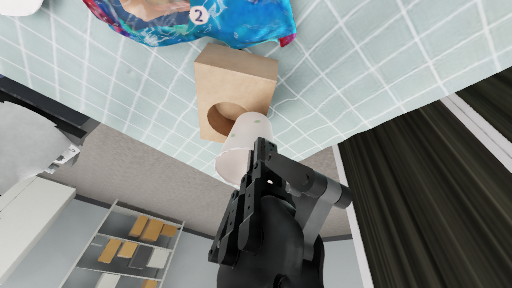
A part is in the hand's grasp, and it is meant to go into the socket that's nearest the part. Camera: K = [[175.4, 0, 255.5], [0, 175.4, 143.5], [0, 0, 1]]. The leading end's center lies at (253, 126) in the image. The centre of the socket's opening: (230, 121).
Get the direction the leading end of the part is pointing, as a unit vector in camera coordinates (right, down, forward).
[0.09, -0.71, 0.70]

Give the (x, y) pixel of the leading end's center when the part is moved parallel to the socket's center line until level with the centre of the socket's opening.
(253, 125)

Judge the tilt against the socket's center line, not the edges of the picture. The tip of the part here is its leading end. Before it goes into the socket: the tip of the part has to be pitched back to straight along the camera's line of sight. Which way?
Toward the lens

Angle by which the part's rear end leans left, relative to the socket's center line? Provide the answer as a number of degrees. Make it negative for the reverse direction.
0

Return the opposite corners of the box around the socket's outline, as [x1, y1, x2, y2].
[207, 101, 253, 137]

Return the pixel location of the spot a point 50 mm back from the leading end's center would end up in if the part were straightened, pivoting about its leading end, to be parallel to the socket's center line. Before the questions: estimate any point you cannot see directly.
(248, 153)
